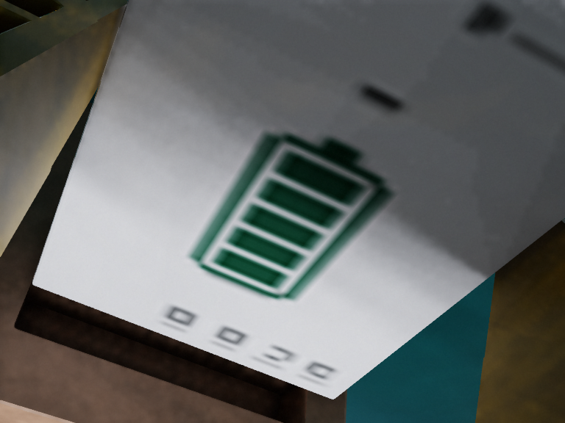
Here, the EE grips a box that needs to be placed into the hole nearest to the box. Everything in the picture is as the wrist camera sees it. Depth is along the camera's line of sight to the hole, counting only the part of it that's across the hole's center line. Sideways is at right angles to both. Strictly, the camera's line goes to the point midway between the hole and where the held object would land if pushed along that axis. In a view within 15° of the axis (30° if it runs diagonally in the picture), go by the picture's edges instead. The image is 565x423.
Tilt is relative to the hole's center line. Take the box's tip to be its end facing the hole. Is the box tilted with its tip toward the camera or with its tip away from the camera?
It's tilted 1.8° with its tip away from the camera.
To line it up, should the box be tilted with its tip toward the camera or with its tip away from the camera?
Tilt it 1.8° with its tip toward the camera.
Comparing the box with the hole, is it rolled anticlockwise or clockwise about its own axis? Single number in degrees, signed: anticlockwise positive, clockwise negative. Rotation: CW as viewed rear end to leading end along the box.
-4.8
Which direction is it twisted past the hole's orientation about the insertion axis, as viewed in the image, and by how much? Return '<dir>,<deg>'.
clockwise,4.8
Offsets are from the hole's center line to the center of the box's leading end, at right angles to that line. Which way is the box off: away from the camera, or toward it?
away
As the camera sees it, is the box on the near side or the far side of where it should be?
the far side
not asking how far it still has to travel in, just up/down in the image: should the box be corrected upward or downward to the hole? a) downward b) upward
a
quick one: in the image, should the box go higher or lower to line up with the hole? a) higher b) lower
b
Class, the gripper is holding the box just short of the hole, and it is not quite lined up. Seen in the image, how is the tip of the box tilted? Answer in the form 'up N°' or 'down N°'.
down 8.9°
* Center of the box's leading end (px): (196, 324)
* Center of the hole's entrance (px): (178, 356)
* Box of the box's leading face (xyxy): [30, 242, 337, 401]
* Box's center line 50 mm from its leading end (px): (287, 203)
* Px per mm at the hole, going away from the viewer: 3.5
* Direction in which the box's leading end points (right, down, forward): [-0.44, 0.58, 0.69]
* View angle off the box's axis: 34.5°
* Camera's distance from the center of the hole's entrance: 17.1 cm
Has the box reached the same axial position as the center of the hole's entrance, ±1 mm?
No
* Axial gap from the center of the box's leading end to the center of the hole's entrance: 10.5 mm
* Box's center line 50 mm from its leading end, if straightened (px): (317, 230)
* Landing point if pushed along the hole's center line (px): (177, 338)
